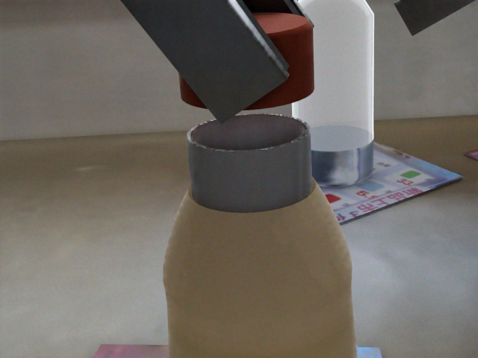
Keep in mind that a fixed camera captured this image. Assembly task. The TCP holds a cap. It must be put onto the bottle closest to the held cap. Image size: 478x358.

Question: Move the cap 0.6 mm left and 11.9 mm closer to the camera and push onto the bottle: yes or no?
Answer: Yes. It's already straight, so go ahead.
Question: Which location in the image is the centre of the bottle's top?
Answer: [247, 131]
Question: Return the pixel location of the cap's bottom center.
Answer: [247, 90]
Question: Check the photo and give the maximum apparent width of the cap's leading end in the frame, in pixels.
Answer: 134 px
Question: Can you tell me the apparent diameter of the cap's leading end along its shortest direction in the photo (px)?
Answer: 36 px
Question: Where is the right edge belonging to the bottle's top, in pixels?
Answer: [310, 127]
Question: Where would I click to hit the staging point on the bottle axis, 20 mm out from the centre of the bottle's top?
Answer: [243, 62]
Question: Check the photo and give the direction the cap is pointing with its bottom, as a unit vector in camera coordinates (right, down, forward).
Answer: [0.06, 0.92, 0.38]
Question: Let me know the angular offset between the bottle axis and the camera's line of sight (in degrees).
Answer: 72°
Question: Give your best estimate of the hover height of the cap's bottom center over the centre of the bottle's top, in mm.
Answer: 8.8 mm
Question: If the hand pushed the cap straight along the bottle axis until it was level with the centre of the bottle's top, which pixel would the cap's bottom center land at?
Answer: [249, 118]
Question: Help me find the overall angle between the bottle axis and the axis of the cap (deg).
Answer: 0°
